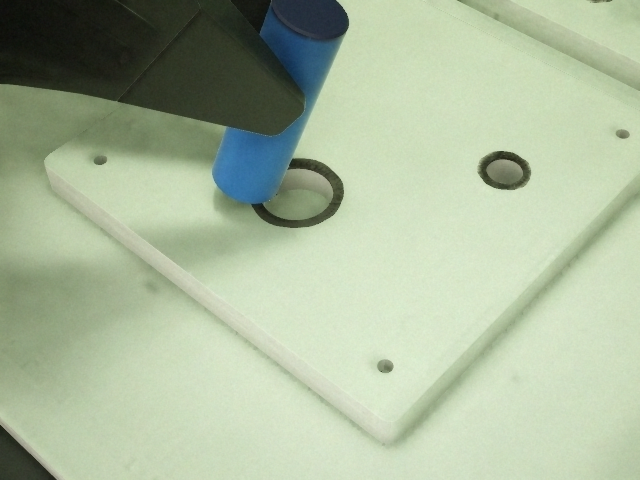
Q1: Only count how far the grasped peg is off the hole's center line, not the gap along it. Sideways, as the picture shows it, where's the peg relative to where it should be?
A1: Too far left

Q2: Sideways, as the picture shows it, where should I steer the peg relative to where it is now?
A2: Further right

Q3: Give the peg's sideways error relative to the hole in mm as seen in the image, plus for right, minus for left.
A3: -11.6 mm

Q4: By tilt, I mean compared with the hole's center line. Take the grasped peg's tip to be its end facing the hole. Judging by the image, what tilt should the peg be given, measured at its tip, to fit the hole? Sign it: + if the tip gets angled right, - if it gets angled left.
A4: 20°

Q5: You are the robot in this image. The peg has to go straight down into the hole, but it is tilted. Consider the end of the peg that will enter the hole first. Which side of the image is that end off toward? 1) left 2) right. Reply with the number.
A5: 1

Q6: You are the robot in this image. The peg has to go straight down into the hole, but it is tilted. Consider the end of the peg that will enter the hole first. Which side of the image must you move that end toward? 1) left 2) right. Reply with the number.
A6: 2
